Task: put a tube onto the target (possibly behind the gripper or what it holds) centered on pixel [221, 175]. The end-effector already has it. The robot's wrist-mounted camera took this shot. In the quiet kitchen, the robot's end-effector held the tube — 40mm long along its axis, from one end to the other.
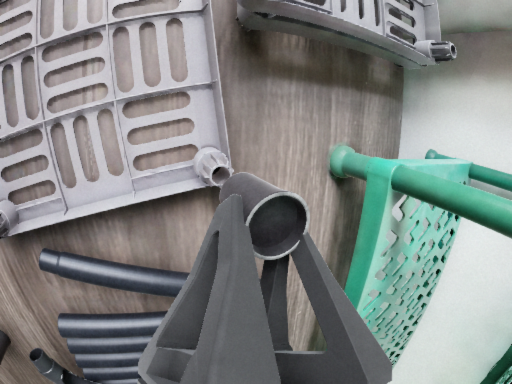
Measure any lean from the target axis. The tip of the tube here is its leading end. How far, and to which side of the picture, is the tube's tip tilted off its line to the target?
2.7° to the left
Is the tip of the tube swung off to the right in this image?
No.
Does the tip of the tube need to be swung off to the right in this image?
Yes.
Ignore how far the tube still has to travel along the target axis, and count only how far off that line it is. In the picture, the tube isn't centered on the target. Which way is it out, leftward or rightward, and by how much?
Rightward, 2.0 mm
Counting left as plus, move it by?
2.0 mm
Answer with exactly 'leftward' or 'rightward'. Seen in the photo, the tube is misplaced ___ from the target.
rightward
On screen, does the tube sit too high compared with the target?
No
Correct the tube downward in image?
No
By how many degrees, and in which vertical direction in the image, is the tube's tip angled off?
1.5° up
